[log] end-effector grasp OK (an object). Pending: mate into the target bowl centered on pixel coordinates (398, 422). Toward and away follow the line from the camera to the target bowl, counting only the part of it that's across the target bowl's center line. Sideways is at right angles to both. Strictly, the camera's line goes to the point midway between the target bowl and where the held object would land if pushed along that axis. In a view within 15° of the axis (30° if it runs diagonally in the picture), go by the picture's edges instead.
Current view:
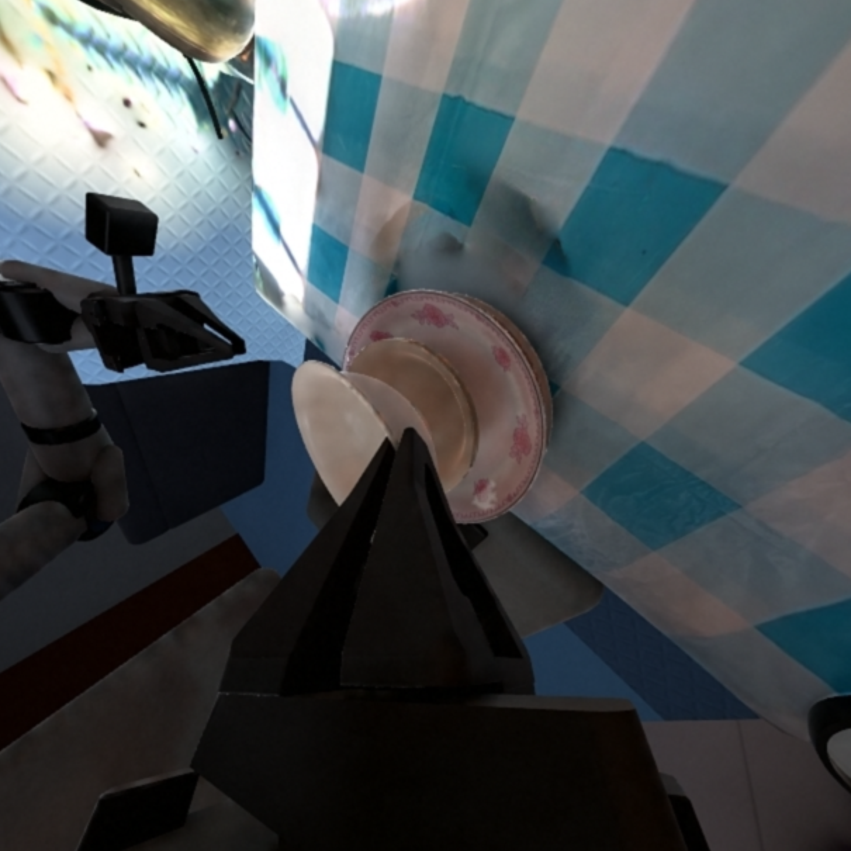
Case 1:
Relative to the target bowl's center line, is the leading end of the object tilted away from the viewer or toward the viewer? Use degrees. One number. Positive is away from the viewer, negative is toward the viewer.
-11
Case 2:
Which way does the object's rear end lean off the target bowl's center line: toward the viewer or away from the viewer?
away
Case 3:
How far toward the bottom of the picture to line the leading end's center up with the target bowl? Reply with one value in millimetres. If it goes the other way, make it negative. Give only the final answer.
-7.0
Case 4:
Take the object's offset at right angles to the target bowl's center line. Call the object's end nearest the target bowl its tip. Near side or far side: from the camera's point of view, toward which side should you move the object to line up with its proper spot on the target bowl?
Far side
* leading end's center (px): x=405, y=431
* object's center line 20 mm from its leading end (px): x=380, y=445
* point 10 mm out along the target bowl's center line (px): x=389, y=427
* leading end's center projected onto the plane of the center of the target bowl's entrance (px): x=418, y=423
